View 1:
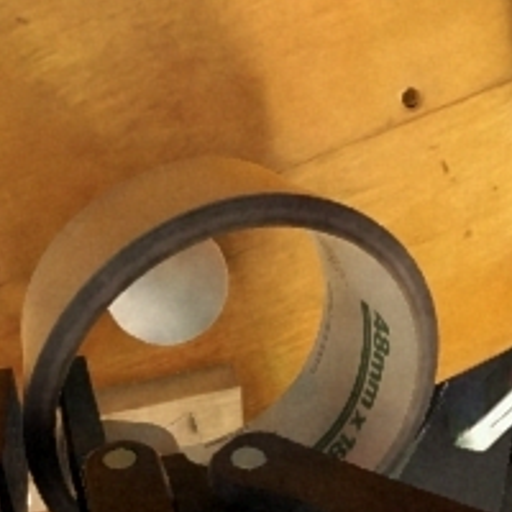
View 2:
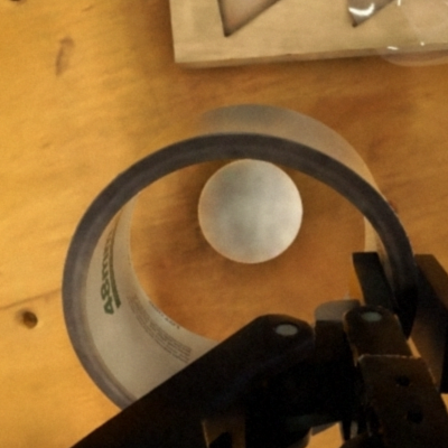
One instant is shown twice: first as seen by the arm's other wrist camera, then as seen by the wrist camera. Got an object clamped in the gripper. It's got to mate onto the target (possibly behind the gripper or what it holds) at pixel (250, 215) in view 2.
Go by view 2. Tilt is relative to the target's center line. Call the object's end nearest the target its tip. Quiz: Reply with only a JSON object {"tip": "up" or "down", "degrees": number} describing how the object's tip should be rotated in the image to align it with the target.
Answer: {"tip": "down", "degrees": 14}
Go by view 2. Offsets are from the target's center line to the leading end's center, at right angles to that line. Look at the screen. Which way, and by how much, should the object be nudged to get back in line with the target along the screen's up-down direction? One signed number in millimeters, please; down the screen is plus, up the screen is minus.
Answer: -7 mm
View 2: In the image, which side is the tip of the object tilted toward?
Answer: Right
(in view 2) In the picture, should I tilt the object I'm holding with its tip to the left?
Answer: Yes
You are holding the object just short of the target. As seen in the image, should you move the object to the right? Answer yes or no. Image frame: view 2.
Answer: Yes
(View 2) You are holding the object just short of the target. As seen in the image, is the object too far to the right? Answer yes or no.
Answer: No
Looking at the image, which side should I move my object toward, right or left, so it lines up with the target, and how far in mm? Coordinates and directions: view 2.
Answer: Right, 2 mm
